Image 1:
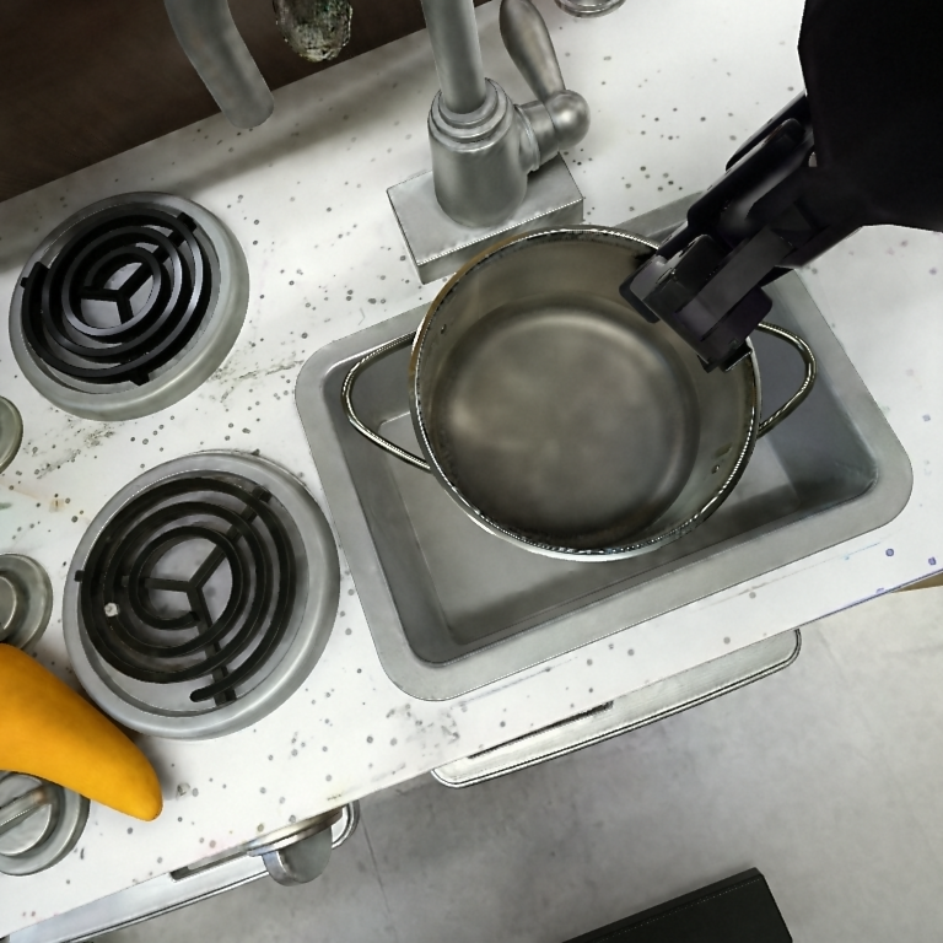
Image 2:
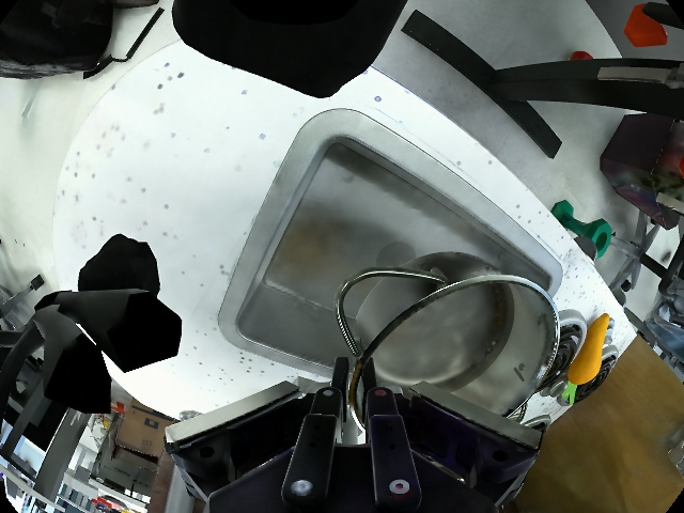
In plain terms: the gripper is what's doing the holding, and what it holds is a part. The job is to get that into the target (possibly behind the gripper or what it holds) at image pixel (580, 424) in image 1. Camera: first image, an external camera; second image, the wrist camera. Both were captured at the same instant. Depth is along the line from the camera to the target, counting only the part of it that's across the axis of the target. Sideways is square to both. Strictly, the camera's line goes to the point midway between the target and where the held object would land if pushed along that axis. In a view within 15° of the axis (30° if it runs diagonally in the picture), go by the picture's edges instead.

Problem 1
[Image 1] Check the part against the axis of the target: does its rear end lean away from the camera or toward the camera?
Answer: Toward
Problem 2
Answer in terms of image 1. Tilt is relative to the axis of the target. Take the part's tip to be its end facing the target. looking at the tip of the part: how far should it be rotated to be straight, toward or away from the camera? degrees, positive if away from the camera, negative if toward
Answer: -3°
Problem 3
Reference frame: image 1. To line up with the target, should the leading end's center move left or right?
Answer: Right
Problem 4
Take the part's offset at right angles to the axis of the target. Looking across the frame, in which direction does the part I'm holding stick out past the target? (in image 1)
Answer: To the left.
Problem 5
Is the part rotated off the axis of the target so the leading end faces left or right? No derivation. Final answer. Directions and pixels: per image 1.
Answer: Left
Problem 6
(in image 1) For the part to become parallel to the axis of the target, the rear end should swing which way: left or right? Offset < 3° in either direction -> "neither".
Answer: Left
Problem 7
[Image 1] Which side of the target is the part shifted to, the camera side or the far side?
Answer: The camera side, 6.5 mm.
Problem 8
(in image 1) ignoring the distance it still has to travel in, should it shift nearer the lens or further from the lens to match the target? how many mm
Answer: further from the lens, 6.5 mm
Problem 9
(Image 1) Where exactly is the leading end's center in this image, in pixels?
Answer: (559, 426)
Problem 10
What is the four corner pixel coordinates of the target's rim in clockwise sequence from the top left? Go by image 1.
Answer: (314, 373), (723, 204), (891, 484), (418, 674)
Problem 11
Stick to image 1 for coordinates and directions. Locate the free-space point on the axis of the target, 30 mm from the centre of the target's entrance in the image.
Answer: (583, 402)
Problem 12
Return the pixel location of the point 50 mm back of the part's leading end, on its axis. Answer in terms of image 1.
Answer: (579, 392)
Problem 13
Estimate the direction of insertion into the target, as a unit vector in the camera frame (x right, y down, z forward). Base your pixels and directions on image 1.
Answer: [0.12, 0.25, 0.96]
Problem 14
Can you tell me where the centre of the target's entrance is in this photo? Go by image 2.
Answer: (415, 311)
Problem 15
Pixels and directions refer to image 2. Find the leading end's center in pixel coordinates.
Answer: (433, 326)
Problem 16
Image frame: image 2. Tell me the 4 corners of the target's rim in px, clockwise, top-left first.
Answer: (329, 126), (555, 281), (449, 397), (230, 333)
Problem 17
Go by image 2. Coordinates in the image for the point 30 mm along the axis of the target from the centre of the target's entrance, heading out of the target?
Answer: (428, 338)
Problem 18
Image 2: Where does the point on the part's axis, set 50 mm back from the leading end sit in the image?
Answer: (460, 371)
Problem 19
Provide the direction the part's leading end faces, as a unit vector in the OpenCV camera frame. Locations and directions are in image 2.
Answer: [-0.04, -0.32, 0.95]
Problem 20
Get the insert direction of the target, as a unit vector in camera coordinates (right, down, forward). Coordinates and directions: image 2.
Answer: [-0.08, -0.45, 0.89]
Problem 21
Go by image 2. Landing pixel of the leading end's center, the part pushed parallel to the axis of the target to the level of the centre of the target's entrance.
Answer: (427, 314)
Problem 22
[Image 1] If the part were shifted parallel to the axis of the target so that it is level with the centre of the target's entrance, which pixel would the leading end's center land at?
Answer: (559, 435)
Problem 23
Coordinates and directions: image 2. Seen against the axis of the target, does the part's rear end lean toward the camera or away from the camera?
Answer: Toward
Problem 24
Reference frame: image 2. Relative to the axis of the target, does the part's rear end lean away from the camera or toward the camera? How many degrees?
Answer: Toward, 8°
